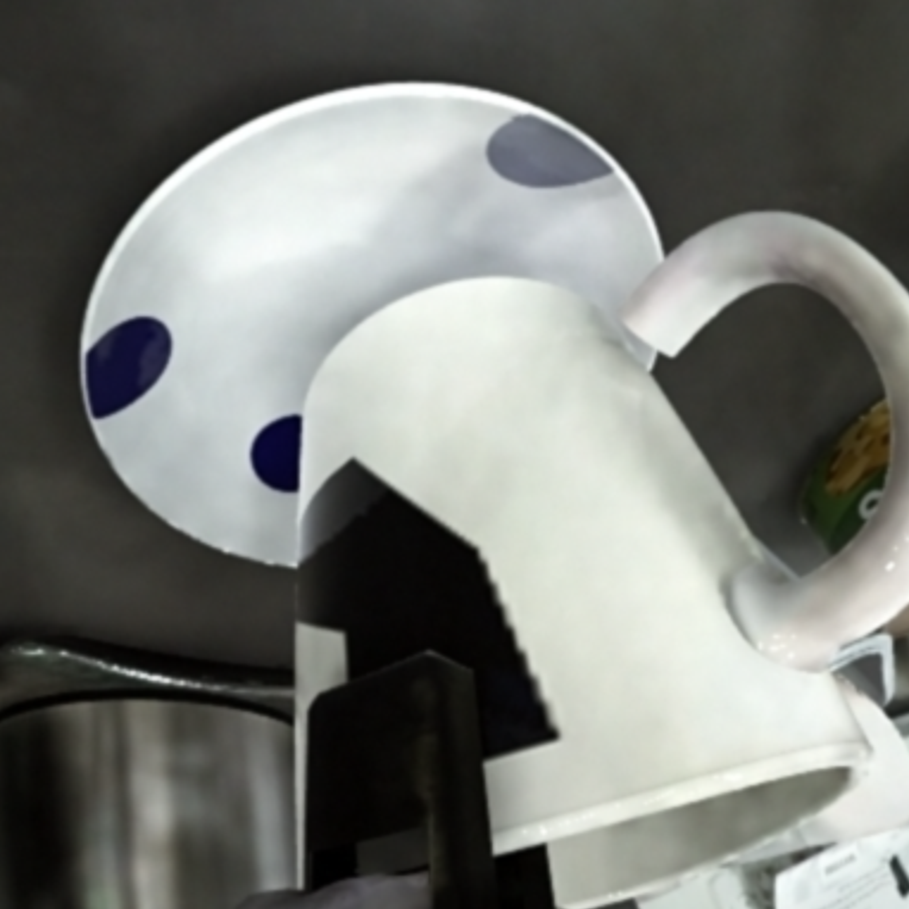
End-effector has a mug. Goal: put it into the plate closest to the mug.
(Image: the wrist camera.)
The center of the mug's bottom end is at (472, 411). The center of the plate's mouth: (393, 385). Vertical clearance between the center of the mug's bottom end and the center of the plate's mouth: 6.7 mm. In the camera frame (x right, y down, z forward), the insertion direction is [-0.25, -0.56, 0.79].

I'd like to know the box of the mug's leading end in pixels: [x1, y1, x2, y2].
[305, 273, 628, 515]
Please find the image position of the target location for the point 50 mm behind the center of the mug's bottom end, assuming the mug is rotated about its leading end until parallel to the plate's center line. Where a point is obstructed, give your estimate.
(550, 586)
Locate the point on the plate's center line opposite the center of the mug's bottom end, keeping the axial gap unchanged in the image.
(400, 404)
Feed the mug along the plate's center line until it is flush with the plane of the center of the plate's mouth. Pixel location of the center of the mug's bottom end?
(463, 392)
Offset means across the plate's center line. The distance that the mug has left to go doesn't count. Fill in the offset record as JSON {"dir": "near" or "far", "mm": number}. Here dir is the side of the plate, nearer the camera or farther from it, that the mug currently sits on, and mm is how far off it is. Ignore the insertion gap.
{"dir": "far", "mm": 11}
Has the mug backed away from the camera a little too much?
Yes
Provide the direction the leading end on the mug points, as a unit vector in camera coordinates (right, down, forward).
[-0.14, -0.59, 0.80]
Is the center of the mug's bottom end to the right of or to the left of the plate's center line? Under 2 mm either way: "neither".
Right
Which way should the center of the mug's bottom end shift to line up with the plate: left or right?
Left
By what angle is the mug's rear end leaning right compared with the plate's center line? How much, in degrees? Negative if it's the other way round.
-6
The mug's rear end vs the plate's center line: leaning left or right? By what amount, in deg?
Left, 6 degrees
